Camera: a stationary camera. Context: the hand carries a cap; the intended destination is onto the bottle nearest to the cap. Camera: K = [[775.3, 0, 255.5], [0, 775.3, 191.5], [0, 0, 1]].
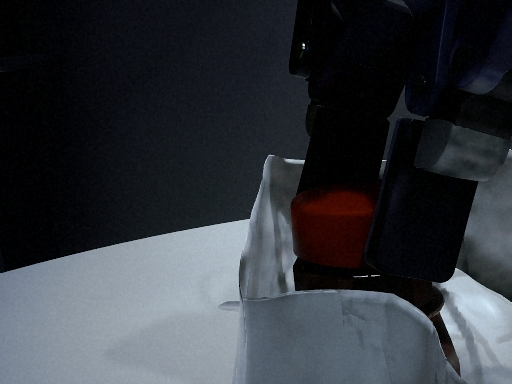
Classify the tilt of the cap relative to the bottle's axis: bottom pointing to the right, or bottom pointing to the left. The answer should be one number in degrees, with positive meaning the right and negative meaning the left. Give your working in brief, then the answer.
Bottom at (372, 244)
10 mm back along its center line: (370, 209)
If it were straight, that would be at (369, 209)
The difference has a component of 1.3 px to the right
At about 3.71 px/mm, that's 1.3 / 3.71 = 0.4 mm
Its back end leans asin(0.4 / 10) = 2° that way, so its bottom points to the left
Answer: -2
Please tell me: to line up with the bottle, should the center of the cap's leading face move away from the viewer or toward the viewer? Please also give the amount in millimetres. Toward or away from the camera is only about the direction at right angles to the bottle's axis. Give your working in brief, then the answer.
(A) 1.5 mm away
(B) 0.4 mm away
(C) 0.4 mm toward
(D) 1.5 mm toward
Bottom at (372, 244), bottle at (361, 257)
Gap along the axis ≈ 2.8 mm
Pushed straight on, it lands at (373, 254)
Its miss has a component of 1.6 px away from the viewer
Scale that way ≈ 1.05 px/mm
Offset = 1.6 / 1.05 = 1.5 mm
Answer: D
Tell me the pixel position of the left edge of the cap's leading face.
(293, 248)
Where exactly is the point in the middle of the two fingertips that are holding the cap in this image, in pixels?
(357, 260)
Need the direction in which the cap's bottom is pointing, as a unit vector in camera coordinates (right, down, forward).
[0.08, 0.98, 0.18]
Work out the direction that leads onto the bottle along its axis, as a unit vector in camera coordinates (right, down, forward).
[0.12, 0.97, 0.19]
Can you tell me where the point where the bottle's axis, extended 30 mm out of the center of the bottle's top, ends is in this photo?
(350, 149)
